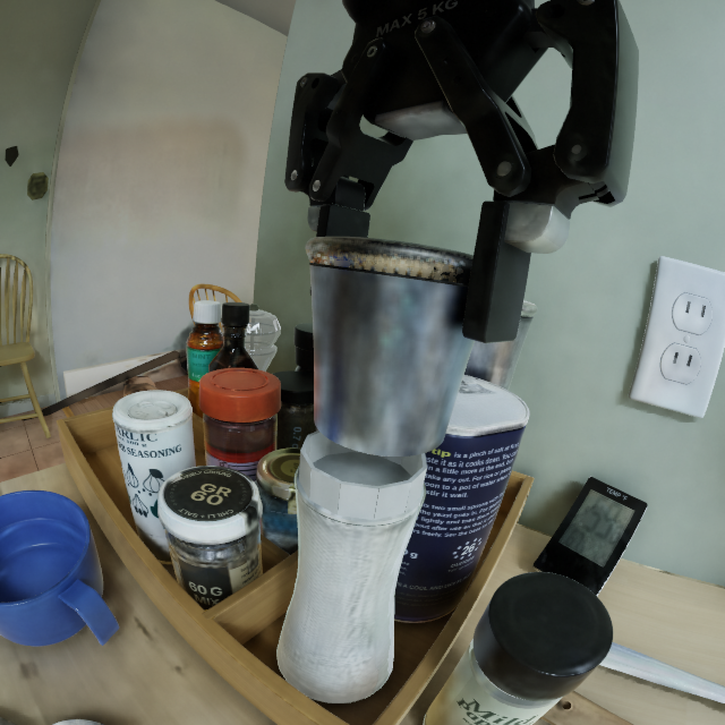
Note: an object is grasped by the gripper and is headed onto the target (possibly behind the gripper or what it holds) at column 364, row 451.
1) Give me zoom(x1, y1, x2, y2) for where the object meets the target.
zoom(210, 110, 650, 550)
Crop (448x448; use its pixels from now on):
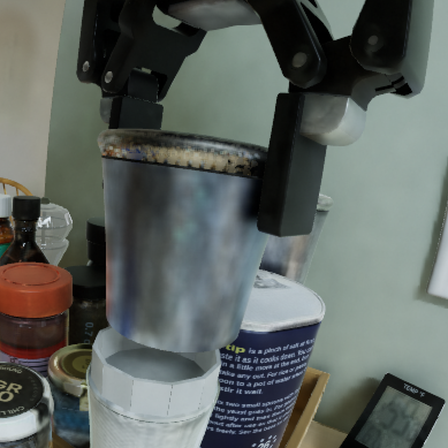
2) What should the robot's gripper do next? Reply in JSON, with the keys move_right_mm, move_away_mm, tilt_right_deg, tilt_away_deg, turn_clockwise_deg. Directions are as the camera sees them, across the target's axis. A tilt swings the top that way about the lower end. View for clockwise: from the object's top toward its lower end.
{"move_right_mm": -3.9, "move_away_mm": -11.3, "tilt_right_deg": 0, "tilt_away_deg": -1, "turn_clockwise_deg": 0}
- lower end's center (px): (172, 319)
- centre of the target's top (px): (157, 347)
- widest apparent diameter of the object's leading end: 134 px
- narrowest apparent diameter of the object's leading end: 55 px
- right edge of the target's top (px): (221, 355)
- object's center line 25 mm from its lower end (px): (182, 252)
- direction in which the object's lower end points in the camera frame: [-0.12, 0.96, 0.26]
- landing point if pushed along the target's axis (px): (170, 333)
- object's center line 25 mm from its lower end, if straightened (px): (182, 253)
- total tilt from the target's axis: 1°
